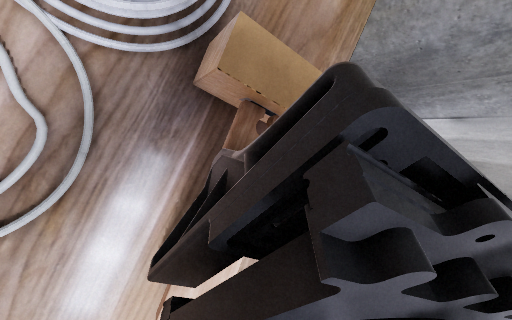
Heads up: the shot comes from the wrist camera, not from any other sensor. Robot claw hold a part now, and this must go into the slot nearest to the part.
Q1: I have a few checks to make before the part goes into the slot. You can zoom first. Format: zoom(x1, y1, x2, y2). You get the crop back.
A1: zoom(210, 40, 330, 160)
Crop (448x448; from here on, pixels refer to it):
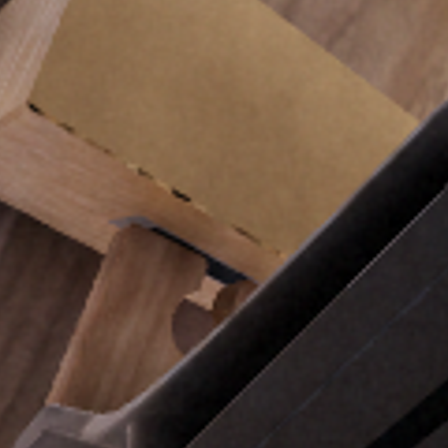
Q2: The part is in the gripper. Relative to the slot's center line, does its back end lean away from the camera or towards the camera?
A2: Towards
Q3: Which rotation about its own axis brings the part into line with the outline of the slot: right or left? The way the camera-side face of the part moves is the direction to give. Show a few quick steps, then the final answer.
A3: Across its leading end, its midline runs from (123, 224) to (302, 315)
Matched to the slot, that would run from (128, 222) to (294, 315)
So it's rolled about 8° left
So: Right
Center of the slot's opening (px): (228, 276)
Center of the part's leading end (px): (216, 271)
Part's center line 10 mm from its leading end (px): (196, 321)
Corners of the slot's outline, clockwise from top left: (130, 232), (158, 227), (321, 319), (287, 318)
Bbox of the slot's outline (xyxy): [130, 227, 321, 319]
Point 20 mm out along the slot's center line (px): (189, 371)
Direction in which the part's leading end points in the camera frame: [0.36, -0.93, 0.07]
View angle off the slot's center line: 76°
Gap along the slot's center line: 2.1 mm
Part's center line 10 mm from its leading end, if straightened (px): (196, 321)
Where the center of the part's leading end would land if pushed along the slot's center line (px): (220, 261)
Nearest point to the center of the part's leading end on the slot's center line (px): (224, 286)
